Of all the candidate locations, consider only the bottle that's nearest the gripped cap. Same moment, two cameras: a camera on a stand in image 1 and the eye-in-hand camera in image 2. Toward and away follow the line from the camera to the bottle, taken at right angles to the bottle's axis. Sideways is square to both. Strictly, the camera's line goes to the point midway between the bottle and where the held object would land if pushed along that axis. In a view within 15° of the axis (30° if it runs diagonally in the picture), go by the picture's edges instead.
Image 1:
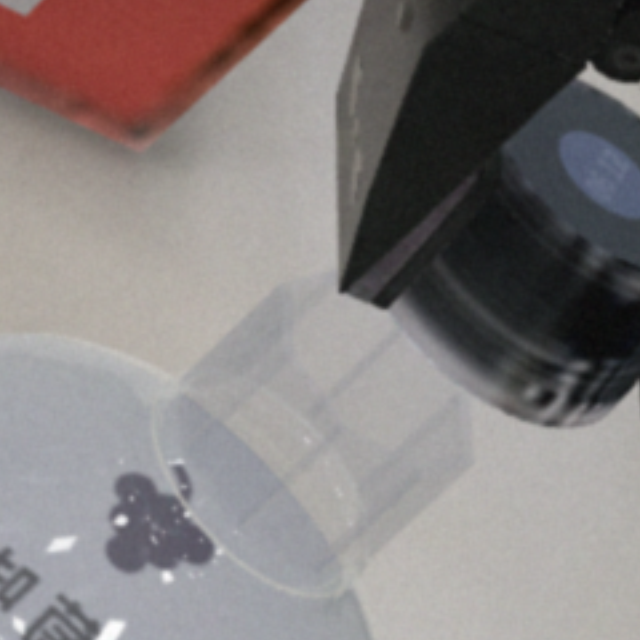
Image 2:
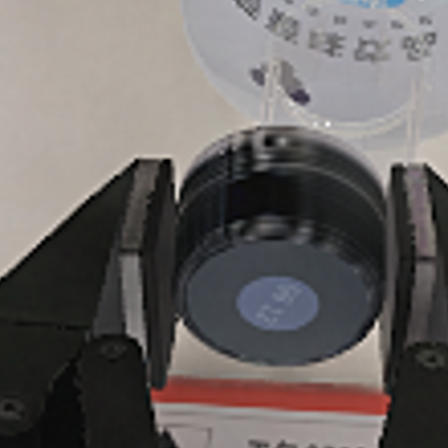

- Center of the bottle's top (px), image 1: (379, 372)
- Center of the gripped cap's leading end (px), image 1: (490, 309)
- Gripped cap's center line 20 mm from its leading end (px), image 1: (606, 177)
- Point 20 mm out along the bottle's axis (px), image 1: (508, 252)
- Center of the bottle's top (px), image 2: (336, 141)
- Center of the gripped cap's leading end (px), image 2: (282, 203)
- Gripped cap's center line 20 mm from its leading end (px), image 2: (277, 302)
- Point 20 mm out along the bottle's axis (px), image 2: (324, 229)
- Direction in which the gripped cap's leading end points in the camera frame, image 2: [0.08, -0.65, 0.76]
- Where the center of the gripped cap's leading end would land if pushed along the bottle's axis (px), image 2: (289, 163)
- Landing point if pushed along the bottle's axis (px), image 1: (429, 364)
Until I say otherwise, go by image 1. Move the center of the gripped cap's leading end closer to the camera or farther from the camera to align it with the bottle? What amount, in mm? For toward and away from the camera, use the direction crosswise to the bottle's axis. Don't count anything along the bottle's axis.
Closer, 8.5 mm
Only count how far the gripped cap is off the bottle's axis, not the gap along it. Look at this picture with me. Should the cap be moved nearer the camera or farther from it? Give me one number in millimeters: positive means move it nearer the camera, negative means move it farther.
+8.5 mm
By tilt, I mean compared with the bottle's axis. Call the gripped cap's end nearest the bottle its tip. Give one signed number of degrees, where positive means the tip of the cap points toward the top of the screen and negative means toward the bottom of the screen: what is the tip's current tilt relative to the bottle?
-5
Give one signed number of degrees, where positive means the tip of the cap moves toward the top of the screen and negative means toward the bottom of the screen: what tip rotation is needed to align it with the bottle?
5
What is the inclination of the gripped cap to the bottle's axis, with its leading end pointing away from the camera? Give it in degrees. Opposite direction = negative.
1
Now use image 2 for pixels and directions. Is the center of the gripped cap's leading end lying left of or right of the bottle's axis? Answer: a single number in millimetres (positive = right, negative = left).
-6.7
